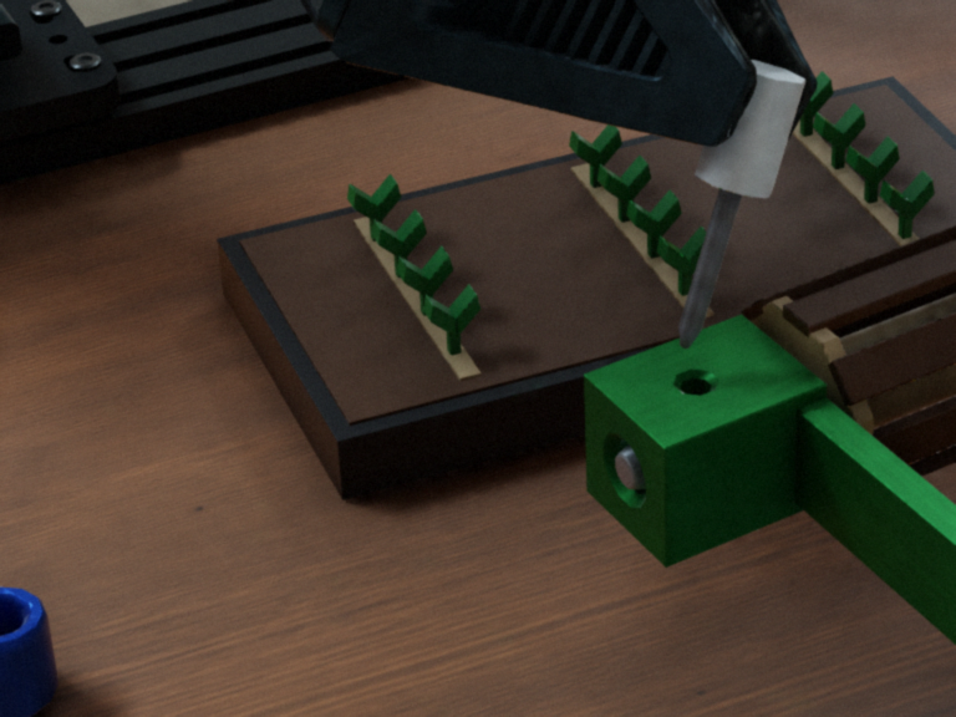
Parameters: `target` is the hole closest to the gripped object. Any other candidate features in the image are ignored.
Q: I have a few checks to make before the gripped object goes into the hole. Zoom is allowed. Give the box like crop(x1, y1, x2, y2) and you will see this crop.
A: crop(570, 170, 810, 410)
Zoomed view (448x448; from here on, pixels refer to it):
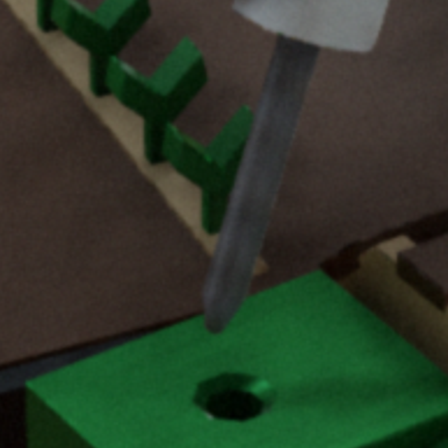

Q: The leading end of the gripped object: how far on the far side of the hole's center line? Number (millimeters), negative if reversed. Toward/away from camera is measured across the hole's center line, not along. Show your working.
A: Leading end at (212, 332), hole at (234, 397)
Gap along the axis ≈ 6.6 mm
Pushed straight in, it lands at (212, 386)
Its miss has a component of 10.7 px further from the camera
Scale that way ≈ 5.87 px/mm
Offset = 10.7 / 5.87 = 1.8 mm
Answer: 1.8

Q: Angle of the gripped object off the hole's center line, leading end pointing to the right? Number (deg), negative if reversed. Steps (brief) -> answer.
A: Leading end at (212, 332)
30 mm back along its center line: (297, 46)
If it were straight, that would be at (212, 75)
The difference has a component of 86.0 px to the right
At about 10.35 px/mm, that's 86.0 / 10.35 = 8.3 mm
Its back end leans asin(8.3 / 30) = 16° that way, so its leading end points to the left
Answer: -16

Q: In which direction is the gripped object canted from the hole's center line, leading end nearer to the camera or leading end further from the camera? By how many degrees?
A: nearer, 20°

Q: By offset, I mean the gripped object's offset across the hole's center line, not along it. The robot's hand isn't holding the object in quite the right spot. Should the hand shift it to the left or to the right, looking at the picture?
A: It should shift it to the right.

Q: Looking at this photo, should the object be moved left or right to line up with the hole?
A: It should be moved right.

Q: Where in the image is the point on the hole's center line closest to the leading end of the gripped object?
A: (234, 342)
